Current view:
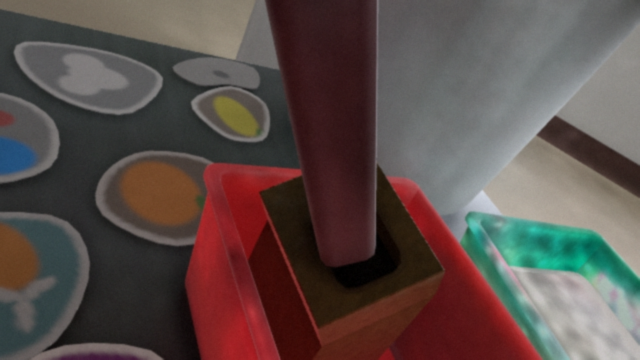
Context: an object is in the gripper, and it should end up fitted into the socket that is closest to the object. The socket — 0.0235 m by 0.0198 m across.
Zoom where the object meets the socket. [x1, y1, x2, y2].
[180, 30, 510, 360]
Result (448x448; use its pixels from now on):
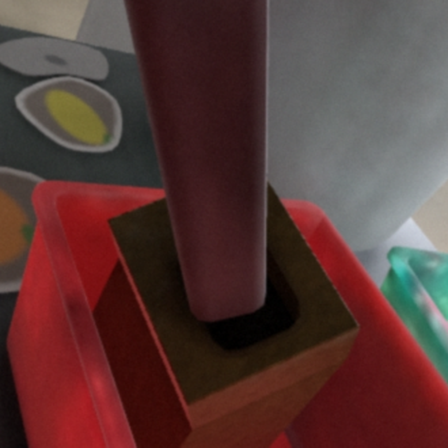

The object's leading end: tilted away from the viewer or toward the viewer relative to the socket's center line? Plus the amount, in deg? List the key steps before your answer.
If it were straight, the object would be seen about 27° from end-on
It's seen about 28° from end-on
Its tail end leans 28 - 27 = 1° away from the viewer, so its leading end points toward the viewer
=> 1 degree toward

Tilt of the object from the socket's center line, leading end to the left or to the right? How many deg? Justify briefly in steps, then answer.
Leading end at (221, 275)
50 mm back along its center line: (204, 118)
If it were straight, that would be at (214, 125)
The difference has a component of 10.8 px to the left
At about 6.67 px/mm, that's 10.8 / 6.67 = 1.6 mm
Its tail end leans asin(1.6 / 50) = 2° that way, so its leading end points to the right
=> 2 degrees right

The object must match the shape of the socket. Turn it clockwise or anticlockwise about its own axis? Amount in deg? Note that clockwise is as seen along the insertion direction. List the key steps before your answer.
Across its leading end, its midline runs from (184, 284) to (257, 267)
Matched to the socket, that would run from (186, 290) to (254, 261)
So it's rolled about 11° clockwise
=> 11 degrees anticlockwise

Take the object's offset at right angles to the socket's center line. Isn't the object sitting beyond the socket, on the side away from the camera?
Yes

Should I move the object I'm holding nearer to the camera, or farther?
I should move it nearer.

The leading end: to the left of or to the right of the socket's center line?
left
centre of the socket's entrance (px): (240, 290)
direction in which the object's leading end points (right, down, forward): [0.09, 0.57, 0.82]

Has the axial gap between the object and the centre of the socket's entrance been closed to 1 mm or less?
yes
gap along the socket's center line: 0.5 mm
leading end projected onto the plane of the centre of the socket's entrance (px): (221, 276)
